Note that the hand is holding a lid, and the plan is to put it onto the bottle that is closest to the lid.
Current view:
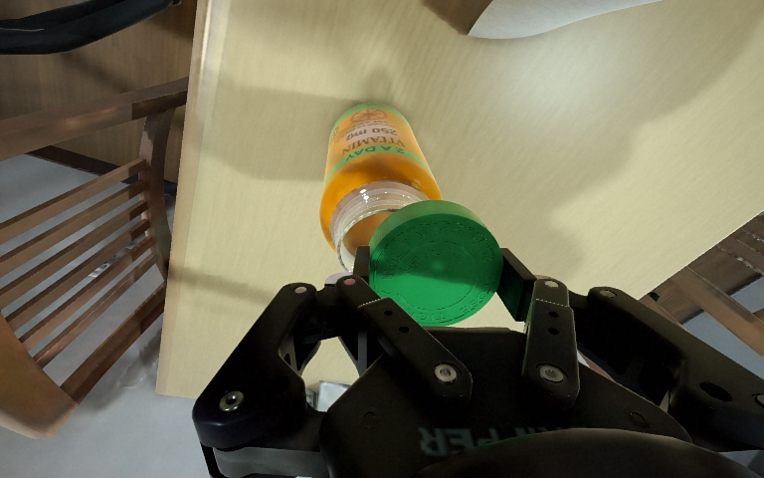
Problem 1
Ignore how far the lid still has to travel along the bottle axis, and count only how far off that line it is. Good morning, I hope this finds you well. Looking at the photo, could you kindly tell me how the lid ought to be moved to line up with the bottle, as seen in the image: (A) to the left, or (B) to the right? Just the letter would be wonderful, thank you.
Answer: A

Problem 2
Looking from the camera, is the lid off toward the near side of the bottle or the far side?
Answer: Near side

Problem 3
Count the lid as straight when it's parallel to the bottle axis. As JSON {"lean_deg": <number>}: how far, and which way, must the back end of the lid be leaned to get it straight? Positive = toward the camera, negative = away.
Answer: {"lean_deg": -11}

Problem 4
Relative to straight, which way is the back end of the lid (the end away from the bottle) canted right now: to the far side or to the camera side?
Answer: Camera side

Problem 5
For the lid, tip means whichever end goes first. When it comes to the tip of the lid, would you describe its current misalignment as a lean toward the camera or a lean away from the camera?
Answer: Away
